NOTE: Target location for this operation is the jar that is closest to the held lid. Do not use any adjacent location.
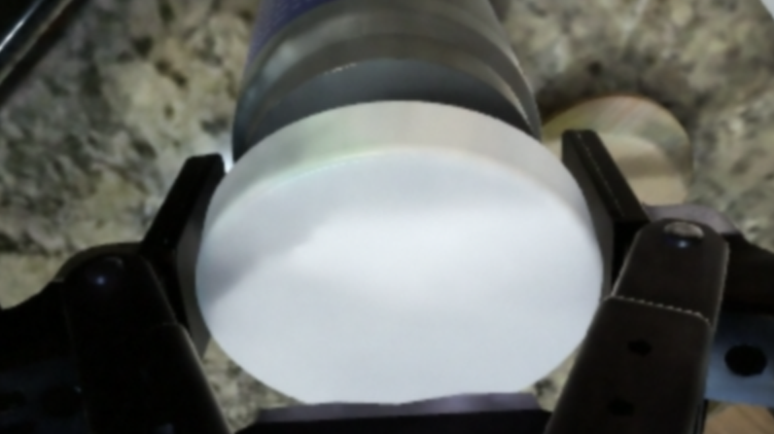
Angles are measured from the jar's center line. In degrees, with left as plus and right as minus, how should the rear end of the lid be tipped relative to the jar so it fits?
-3°

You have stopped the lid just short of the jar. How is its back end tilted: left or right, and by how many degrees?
Left, 3°

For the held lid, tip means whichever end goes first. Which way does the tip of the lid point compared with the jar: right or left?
Right

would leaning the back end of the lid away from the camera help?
no

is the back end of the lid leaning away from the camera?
yes
